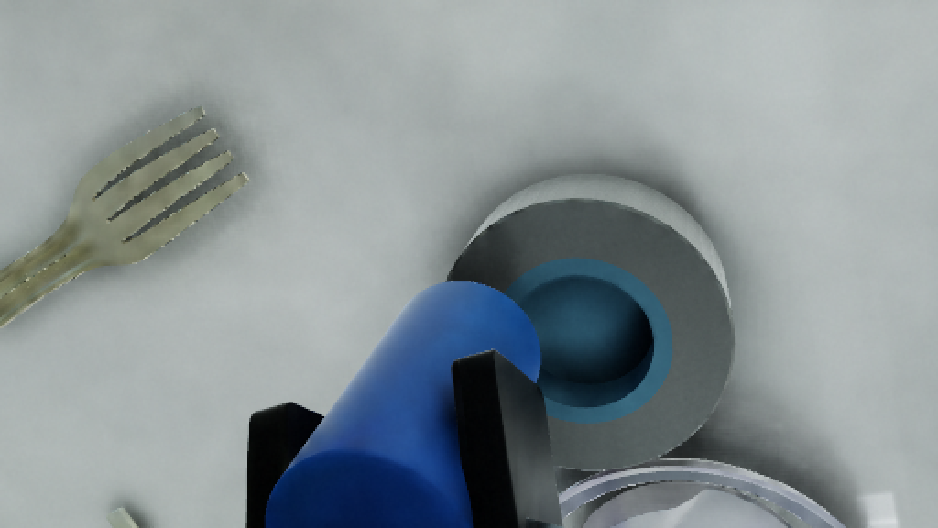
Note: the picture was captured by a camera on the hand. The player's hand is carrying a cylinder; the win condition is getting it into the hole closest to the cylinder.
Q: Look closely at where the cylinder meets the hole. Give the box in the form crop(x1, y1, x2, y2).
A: crop(250, 28, 750, 528)
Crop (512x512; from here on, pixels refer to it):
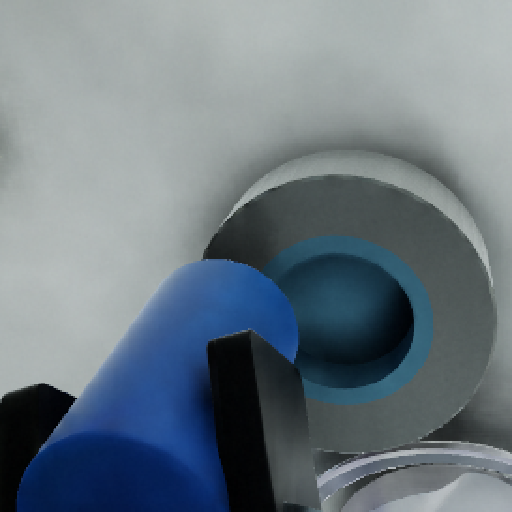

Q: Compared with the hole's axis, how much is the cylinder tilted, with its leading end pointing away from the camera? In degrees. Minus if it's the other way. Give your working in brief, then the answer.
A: If it were straight, the cylinder would be seen about 29° from end-on
It's seen about 29° from end-on
Its rear end leans 29 - 29 = 0°
Final answer: 0

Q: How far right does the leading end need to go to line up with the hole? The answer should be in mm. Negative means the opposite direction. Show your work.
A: Leading end at (222, 330), hole at (338, 323)
Gap along the axis ≈ 16.0 mm
Pushed straight in, it lands at (239, 297)
Its miss has a component of 101.6 px left
Scale that way ≈ 4.85 px/mm
Offset = 101.6 / 4.85 = 20.9 mm
Final answer: 20.9

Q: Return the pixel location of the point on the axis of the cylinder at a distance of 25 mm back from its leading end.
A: (188, 396)

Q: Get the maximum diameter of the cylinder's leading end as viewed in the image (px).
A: 155

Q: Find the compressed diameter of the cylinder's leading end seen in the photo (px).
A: 135

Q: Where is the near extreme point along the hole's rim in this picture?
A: (364, 258)

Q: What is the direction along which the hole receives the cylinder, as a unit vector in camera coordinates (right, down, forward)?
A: [0.22, -0.33, 0.92]

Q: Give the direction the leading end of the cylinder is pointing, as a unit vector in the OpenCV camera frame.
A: [0.22, -0.34, 0.91]

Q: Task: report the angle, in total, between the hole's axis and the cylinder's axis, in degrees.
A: 1
